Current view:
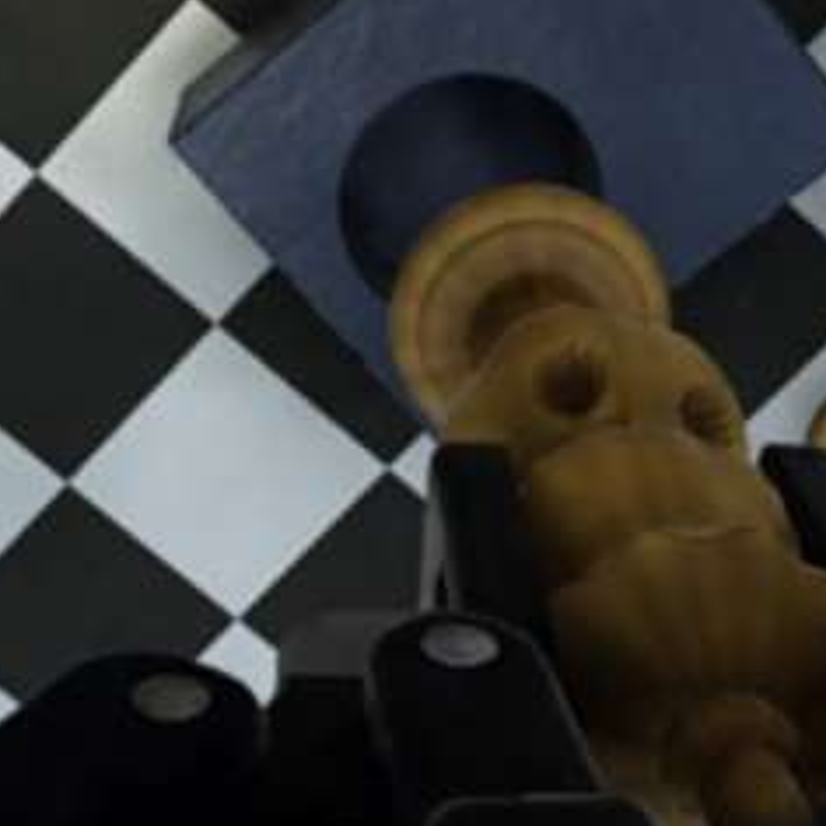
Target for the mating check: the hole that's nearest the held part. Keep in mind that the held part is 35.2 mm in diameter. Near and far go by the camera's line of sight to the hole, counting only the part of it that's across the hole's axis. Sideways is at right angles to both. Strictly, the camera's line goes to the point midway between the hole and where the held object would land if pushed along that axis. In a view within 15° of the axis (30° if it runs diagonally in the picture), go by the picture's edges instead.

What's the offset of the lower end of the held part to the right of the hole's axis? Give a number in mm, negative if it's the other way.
1.9

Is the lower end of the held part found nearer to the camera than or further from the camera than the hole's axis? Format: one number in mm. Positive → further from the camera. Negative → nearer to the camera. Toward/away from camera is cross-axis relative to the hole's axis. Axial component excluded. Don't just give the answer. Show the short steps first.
Leading end at (525, 314), hole at (470, 204)
Gap along the axis ≈ 33.3 mm
Pushed straight in, it lands at (498, 241)
Its miss has a component of 44.5 px further from the camera
Scale that way ≈ 6.62 px/mm
Offset = 44.5 / 6.62 = 6.7 mm
Answer: 6.7

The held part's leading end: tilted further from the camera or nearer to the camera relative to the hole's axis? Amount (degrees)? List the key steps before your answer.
If it were straight, the held part would be seen about 20° from end-on
It's seen about 19° from end-on
Its tail end leans 20 - 19 = 1° nearer to the camera, so its leading end points further from the camera
Answer: 1° further
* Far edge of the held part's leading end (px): (569, 434)
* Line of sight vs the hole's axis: 16°
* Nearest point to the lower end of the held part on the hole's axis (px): (494, 272)
